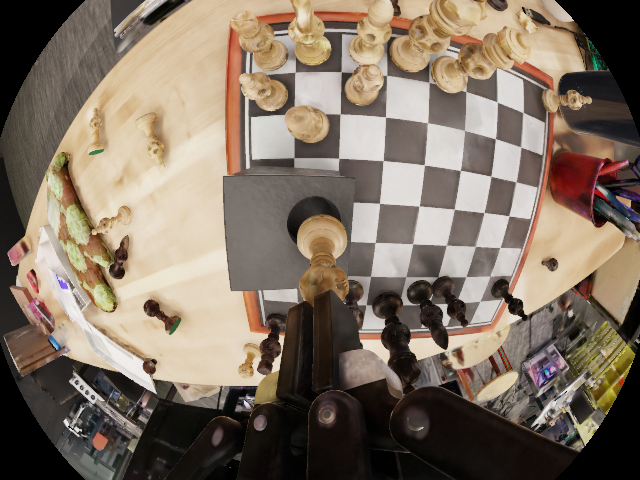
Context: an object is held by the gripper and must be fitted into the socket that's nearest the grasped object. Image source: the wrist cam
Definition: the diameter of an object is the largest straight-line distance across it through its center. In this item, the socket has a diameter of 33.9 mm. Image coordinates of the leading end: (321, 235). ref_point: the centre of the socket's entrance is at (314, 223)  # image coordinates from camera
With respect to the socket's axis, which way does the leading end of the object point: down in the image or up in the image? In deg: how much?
up, 14 degrees

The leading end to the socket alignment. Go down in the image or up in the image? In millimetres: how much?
up, 5 mm

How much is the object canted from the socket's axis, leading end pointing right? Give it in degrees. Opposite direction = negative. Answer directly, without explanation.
13
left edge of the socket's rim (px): (286, 225)
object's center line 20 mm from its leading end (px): (322, 255)
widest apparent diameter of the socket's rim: 55 px
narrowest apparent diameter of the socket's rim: 52 px
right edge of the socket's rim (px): (341, 222)
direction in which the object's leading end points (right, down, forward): [0.00, -0.52, 0.86]
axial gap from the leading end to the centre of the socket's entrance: 9 mm
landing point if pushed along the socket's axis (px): (318, 231)
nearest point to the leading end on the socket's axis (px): (317, 227)
